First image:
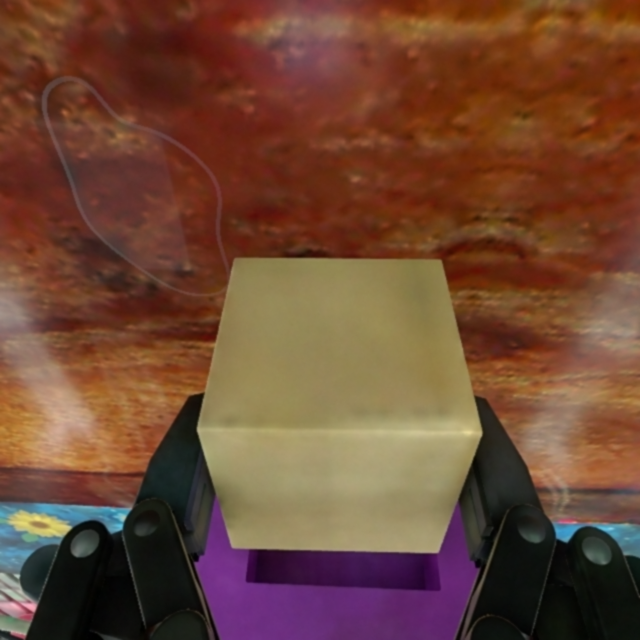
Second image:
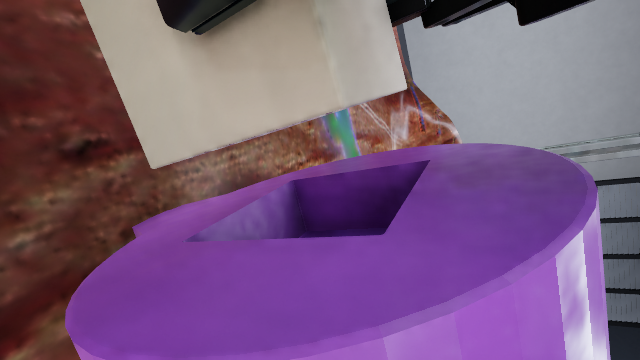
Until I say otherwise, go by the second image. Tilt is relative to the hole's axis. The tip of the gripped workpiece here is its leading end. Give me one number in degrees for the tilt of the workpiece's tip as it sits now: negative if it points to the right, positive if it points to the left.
-3°
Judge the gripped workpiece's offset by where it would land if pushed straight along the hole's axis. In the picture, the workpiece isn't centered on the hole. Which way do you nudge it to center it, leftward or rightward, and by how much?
Rightward, 2.0 mm
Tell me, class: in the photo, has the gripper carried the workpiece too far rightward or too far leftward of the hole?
It has carried it too far leftward.
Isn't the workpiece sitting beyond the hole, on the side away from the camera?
No
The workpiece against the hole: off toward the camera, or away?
toward the camera
